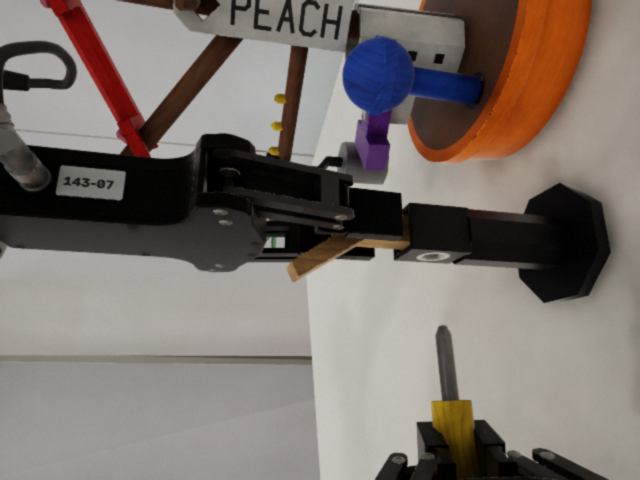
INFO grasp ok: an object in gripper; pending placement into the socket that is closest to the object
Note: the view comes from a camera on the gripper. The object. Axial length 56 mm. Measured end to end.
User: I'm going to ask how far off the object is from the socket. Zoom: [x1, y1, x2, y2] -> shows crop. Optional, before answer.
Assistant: [360, 210, 560, 410]
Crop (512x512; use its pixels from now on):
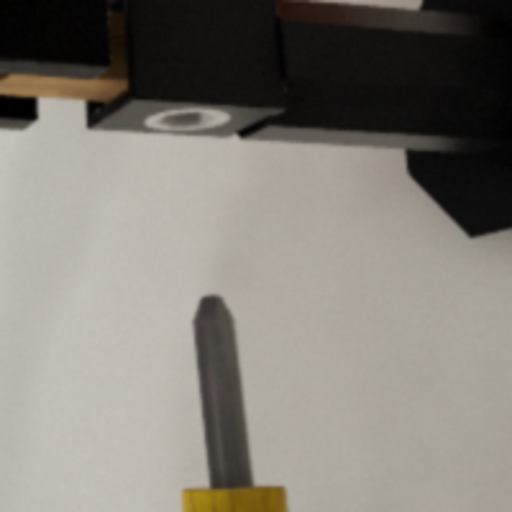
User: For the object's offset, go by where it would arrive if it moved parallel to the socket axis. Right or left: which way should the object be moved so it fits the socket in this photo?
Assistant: left
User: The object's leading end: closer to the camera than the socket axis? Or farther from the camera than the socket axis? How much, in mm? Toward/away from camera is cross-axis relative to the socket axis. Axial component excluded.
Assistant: closer, 6.0 mm
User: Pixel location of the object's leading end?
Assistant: (211, 296)
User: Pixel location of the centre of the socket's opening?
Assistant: (187, 119)
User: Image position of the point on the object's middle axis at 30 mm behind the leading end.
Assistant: (233, 500)
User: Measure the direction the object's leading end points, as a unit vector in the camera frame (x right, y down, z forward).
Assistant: [-0.03, -0.95, 0.30]
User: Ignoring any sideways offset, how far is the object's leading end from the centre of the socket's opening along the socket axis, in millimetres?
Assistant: 29.9 mm
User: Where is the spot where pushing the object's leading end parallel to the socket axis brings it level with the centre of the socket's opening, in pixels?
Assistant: (197, 110)
